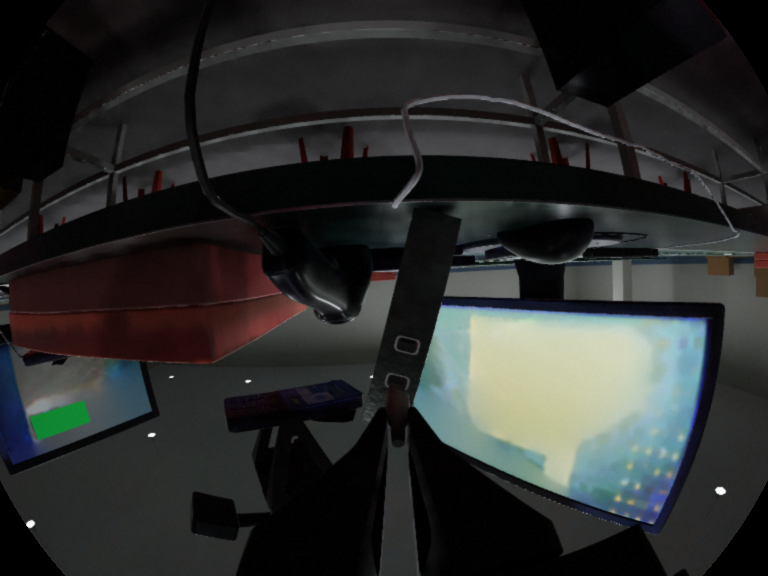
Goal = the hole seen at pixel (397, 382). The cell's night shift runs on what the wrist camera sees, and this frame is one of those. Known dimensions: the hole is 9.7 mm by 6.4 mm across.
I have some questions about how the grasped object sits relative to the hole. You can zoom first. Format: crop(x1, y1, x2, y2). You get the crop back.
crop(330, 300, 490, 460)
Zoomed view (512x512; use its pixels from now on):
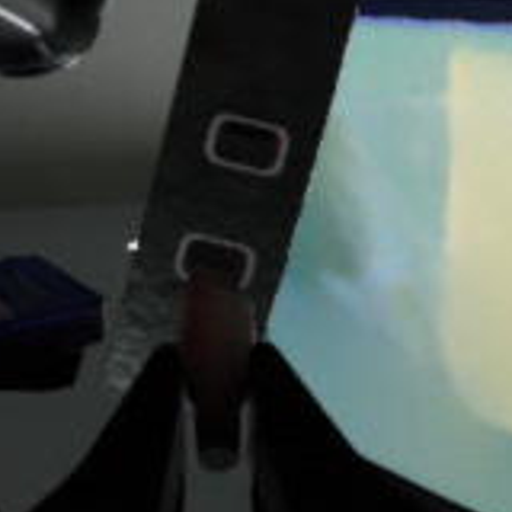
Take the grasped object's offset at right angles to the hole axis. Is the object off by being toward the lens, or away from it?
Toward the lens, 7.7 mm.
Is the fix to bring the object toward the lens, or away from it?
Away from the lens, 7.7 mm.
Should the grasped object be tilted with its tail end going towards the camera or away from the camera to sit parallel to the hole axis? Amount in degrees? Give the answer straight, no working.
Towards, 15°
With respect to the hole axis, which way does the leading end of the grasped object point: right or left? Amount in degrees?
Left, 8°
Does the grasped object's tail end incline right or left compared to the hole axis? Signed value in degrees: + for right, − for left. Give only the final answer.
+8
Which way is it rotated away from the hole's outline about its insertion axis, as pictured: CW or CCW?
CW
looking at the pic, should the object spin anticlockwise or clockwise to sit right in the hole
anticlockwise
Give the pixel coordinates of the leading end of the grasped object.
(214, 271)
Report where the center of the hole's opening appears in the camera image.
(215, 262)
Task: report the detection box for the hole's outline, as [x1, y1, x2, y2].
[182, 238, 248, 285]
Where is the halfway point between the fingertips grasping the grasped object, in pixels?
(214, 379)
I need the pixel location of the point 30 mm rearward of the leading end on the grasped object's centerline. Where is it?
(218, 445)
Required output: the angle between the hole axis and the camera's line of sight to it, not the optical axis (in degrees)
22°
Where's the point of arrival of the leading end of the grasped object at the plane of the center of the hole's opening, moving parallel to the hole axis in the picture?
(225, 217)
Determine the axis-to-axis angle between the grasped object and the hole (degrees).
17°
